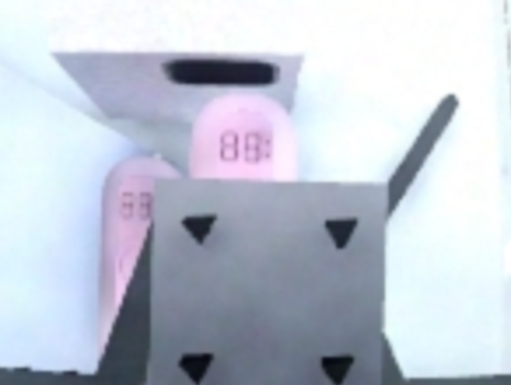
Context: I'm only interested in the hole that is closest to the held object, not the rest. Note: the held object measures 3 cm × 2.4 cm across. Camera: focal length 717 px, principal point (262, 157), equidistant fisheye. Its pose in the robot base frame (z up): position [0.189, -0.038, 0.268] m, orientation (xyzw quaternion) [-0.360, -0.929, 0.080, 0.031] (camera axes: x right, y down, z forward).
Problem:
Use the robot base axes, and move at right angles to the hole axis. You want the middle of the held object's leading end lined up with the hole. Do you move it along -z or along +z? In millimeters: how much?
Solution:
Can't tell exactly from this view: probably between 2.0 mm -z and 13.0 mm +z. A closer look or another angle would help.
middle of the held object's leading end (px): (244, 101)
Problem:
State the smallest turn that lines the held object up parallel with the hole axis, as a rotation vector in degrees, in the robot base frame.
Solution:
[-6, 5, 0]
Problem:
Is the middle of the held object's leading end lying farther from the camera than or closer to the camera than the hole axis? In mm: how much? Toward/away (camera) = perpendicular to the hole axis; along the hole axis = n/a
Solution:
Unclear from this view: somewhere between 5.0 mm closer and 11.0 mm farther. A closer look or another angle would help.
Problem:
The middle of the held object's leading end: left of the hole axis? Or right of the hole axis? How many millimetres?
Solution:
7.0 mm right
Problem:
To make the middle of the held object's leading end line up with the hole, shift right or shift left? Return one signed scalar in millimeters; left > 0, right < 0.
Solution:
7.0
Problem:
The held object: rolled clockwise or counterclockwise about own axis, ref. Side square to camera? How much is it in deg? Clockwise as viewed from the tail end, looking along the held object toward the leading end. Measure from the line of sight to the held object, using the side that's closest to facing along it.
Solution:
3 degrees clockwise
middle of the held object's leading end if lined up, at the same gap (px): (220, 99)
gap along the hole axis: 7.8 mm
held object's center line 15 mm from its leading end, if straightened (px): (242, 150)
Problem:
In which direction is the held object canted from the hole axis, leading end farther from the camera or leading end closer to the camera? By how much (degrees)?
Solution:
8 degrees farther
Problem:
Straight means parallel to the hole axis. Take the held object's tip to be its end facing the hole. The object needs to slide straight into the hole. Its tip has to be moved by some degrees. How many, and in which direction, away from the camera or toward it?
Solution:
8 degrees, toward the camera.
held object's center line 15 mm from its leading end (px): (242, 149)
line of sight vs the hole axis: 74 degrees
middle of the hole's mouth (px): (221, 73)
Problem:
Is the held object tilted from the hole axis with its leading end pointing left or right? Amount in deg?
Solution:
0 degrees
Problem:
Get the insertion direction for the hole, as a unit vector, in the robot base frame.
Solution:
[-0.69, -0.72, 0.00]
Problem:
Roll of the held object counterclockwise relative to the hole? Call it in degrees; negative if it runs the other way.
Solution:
-5
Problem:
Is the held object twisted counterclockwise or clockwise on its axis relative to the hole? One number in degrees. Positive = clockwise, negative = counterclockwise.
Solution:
5
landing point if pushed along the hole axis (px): (244, 76)
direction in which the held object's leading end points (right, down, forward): [0.02, -0.95, 0.30]
